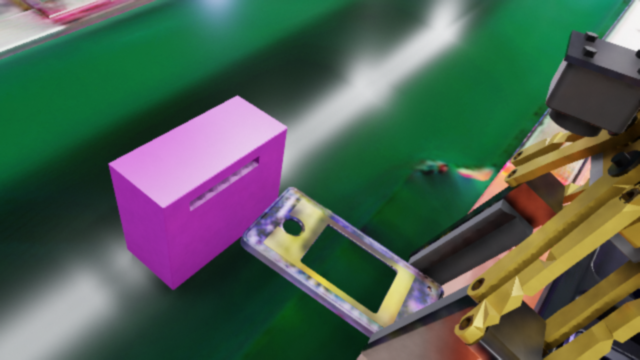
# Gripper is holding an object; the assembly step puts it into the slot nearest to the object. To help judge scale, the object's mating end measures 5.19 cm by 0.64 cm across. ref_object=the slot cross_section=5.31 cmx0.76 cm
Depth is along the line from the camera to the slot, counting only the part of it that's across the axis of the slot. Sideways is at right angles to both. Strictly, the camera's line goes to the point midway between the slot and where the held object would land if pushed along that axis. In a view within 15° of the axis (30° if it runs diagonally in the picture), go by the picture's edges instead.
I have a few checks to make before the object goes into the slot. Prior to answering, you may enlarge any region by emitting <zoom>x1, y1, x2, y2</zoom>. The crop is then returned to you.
<zoom>110, 30, 440, 360</zoom>
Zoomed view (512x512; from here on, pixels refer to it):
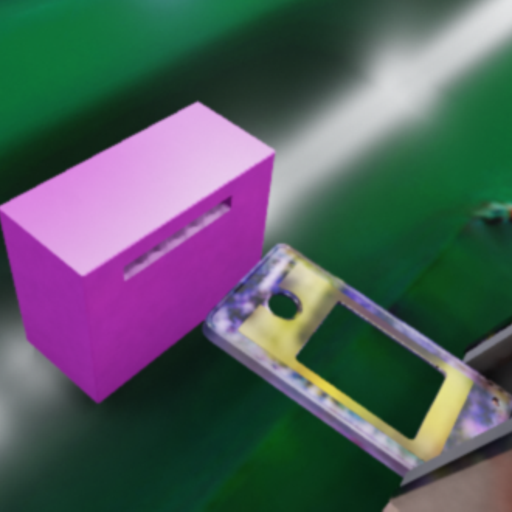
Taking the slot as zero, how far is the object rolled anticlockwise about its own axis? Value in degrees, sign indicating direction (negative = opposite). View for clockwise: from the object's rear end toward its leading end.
-7
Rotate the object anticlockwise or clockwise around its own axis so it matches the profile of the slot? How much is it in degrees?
Anticlockwise, 7°
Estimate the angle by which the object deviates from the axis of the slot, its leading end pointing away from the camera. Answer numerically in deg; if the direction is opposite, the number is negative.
-12
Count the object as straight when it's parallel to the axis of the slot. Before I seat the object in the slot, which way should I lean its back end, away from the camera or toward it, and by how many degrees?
Toward the camera, by 12 degrees.
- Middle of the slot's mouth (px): (181, 236)
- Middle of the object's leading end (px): (241, 282)
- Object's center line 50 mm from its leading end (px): (361, 364)
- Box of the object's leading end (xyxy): [198, 240, 279, 329]
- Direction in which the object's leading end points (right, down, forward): [-0.83, -0.54, 0.14]
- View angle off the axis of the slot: 60°
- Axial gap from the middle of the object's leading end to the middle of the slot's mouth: 30 mm
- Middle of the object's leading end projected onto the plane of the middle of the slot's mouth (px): (180, 237)
